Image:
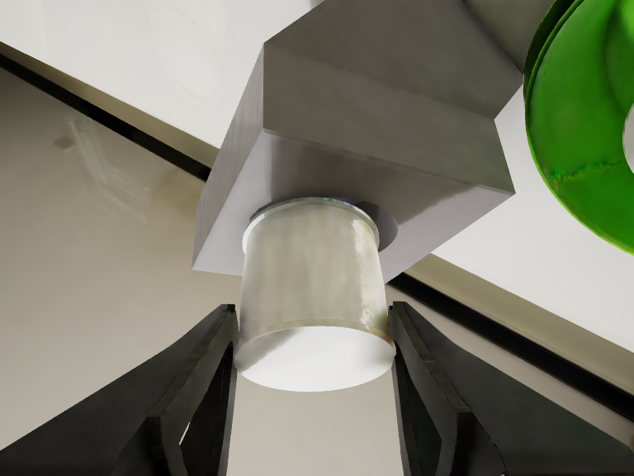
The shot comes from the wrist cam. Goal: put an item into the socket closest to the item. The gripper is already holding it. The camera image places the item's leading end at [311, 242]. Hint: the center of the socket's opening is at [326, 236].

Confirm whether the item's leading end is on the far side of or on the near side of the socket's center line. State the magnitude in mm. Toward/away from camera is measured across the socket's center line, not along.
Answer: Near side, 4.4 mm
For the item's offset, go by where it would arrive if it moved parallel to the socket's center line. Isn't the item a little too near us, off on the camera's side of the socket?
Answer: Yes
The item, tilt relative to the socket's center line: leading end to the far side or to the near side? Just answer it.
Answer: Far side
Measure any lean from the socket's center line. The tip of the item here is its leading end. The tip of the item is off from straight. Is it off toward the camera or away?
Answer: away
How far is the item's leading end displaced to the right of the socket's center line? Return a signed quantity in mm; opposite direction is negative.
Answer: -5.8
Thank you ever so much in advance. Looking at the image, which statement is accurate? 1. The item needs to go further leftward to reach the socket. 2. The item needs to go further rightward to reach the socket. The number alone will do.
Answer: 2
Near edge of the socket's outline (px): [325, 197]
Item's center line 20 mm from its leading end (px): [312, 290]
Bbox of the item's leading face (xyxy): [243, 196, 378, 279]
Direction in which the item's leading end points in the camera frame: [-0.03, -0.79, 0.62]
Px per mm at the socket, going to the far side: 1.3
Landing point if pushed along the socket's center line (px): [310, 231]
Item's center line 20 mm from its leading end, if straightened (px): [313, 294]
